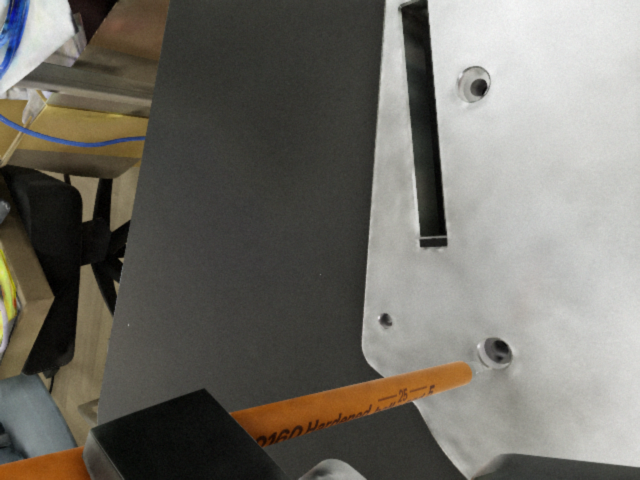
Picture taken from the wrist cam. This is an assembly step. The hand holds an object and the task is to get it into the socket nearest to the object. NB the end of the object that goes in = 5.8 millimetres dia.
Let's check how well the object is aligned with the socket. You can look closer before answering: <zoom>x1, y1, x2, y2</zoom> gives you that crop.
<zoom>440, 320, 540, 420</zoom>
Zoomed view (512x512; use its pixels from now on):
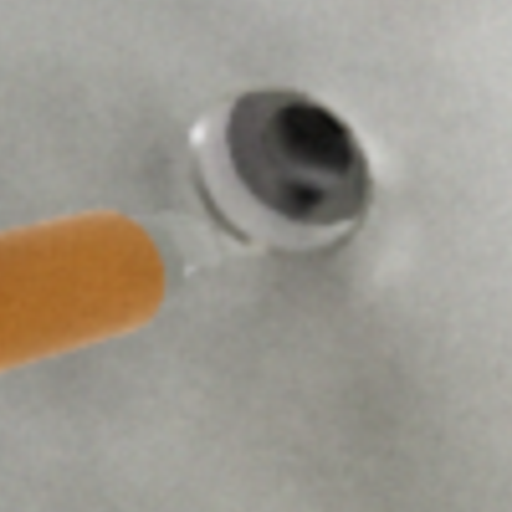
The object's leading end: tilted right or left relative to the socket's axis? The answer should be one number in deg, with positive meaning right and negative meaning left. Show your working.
Leading end at [191, 249]
10 mm back along its center line: [119, 268]
If it were straight, that would be at [137, 296]
The difference has a component of 20.8 px left
At about 15.86 px/mm, that's 20.8 / 15.86 = 1.3 mm
Its rear end leans asin(1.3 / 10) = 7° that way, so its leading end points right
Answer: 7
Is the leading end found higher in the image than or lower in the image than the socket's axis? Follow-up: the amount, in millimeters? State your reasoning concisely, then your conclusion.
Leading end at [191, 249], socket at [278, 172]
Gap along the axis ≈ 19.1 mm
Pushed straight in, it lands at [279, 169]
Its miss has a component of 2.5 px up in the image
Scale that way ≈ 13.26 px/mm
Offset = 2.5 / 13.26 = 0.2 mm
Answer: 0.2 mm higher
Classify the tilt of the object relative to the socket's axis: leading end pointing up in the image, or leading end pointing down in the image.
Down
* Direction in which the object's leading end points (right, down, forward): [0.69, 0.07, 0.72]
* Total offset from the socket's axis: 0.2 mm
